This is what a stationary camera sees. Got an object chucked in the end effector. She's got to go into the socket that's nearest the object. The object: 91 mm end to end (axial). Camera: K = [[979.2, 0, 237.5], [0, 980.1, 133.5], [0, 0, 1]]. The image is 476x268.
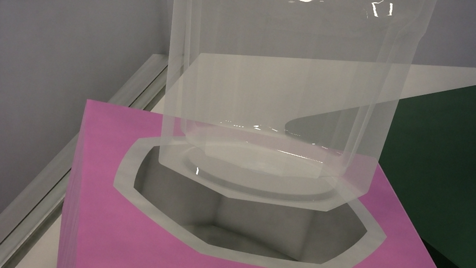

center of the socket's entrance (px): (250, 196)
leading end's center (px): (260, 172)
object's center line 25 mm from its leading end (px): (277, 94)
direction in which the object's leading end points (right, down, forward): [-0.19, 0.95, 0.25]
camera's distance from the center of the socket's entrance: 30.6 cm
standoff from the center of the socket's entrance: 8.9 mm
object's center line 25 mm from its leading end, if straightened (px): (283, 98)
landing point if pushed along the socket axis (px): (253, 197)

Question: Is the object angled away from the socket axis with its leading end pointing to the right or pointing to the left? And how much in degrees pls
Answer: 5° right

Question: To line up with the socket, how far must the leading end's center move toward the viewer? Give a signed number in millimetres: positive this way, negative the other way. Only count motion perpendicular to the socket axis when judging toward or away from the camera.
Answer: 0.4

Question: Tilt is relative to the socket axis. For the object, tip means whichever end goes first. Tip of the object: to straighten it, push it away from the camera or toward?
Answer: Away

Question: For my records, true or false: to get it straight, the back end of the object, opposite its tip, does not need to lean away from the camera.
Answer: True
